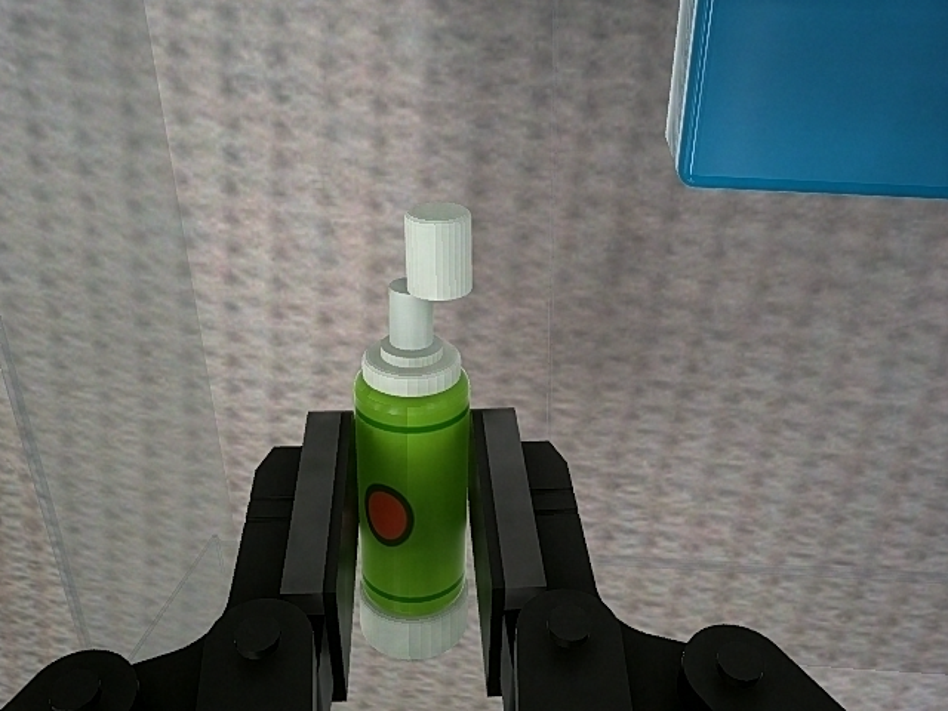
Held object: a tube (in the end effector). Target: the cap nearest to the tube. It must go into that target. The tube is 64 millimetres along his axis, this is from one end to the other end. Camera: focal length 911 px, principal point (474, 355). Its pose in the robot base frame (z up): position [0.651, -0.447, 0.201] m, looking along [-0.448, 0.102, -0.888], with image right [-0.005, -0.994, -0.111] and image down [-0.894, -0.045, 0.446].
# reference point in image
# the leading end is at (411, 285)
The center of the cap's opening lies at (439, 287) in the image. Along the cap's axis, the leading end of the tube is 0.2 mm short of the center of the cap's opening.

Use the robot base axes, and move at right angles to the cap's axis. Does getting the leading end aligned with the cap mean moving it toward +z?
yes
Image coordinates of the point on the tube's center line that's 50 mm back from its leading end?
(413, 559)
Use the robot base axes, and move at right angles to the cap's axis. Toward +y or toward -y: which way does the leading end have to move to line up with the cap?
-y
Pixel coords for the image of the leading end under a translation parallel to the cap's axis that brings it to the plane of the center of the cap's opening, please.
(411, 284)
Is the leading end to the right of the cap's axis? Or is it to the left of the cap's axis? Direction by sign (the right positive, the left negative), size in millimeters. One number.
-4.0
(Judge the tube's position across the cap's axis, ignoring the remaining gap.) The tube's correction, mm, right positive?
4.0 mm
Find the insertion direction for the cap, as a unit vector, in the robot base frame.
[1.00, 0.00, 0.00]
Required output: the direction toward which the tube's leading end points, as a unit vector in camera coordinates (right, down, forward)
[0.02, -0.89, -0.46]
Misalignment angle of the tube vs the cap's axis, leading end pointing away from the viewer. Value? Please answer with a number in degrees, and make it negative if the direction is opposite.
-1
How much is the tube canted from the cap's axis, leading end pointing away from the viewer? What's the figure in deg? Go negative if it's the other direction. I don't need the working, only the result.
-1
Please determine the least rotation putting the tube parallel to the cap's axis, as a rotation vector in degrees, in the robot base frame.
[0, 0, 2]
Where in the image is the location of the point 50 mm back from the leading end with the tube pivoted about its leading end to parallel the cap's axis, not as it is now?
(422, 561)
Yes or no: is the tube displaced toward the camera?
No
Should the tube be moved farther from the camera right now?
No
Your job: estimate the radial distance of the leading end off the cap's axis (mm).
4.3 mm
